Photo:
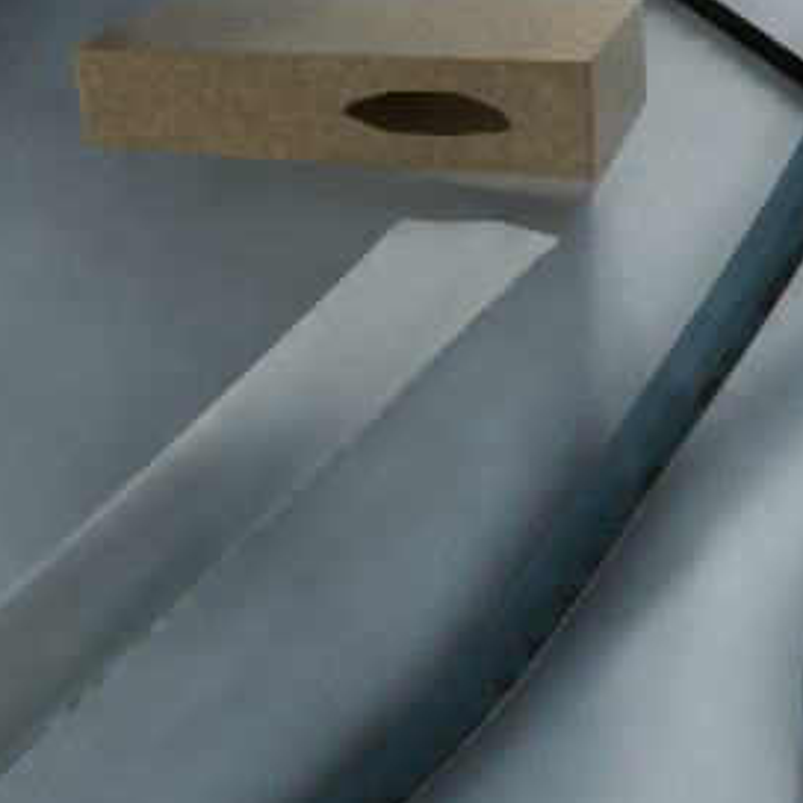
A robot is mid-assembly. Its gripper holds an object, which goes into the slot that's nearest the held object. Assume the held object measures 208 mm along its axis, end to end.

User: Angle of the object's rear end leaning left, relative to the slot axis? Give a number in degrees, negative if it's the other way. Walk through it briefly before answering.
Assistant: Leading end at (479, 225)
50 mm back along its center line: (284, 469)
If it were straight, that would be at (244, 486)
The difference has a component of 35.5 px right
At about 13.91 px/mm, that's 35.5 / 13.91 = 2.6 mm
Its rear end leans asin(2.6 / 50) = 3° that way, so its leading end points left
=> -3

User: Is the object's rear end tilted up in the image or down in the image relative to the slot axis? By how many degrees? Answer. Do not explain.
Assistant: 3° up

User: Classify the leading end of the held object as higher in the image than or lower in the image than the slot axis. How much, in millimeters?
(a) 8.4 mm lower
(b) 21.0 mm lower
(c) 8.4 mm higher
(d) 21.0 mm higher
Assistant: a

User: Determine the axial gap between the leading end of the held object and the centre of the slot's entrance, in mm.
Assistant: 2.3
